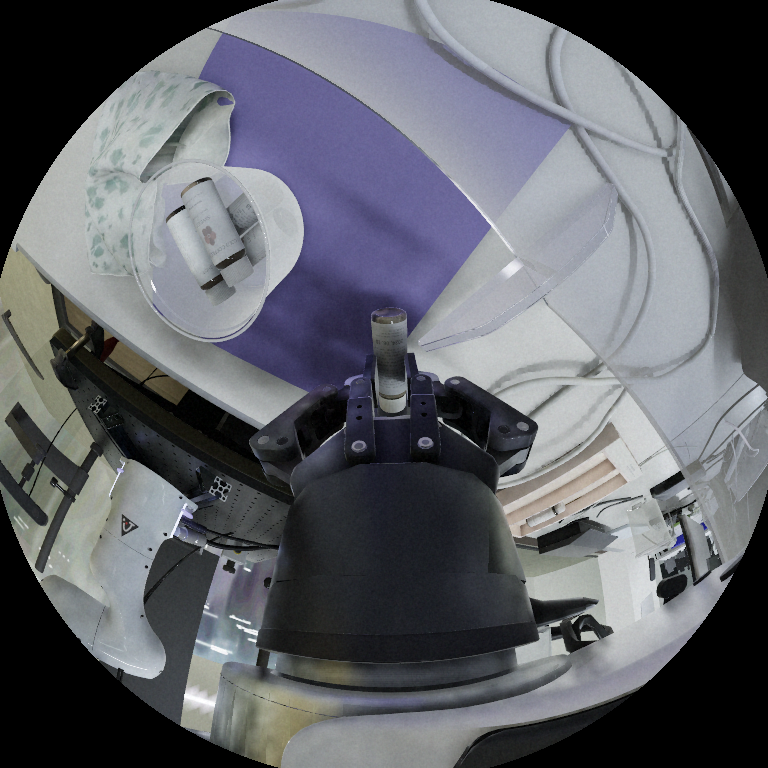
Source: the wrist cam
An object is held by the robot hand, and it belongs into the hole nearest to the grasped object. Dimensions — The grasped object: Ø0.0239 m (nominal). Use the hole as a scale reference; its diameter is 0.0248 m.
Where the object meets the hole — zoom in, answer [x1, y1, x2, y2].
[300, 290, 470, 460]
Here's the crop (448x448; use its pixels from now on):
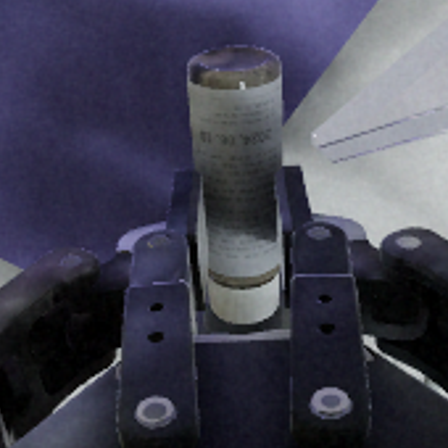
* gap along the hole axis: 5.4 mm
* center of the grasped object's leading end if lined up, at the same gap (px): (243,304)
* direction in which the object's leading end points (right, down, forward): [0.05, 0.83, 0.56]
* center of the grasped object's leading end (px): (244,303)
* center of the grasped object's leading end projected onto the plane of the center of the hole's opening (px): (244,315)
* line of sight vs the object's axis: 51°
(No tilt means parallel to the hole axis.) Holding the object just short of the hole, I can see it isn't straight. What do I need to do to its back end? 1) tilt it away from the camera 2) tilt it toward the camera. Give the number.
2
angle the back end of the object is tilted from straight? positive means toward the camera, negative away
-7°
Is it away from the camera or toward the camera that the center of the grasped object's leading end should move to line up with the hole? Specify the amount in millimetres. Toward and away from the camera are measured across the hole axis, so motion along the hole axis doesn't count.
toward, 0.6 mm
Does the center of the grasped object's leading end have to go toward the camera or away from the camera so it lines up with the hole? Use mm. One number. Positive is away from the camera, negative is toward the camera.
-0.6
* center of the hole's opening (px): (243,317)
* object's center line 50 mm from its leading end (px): (238,156)
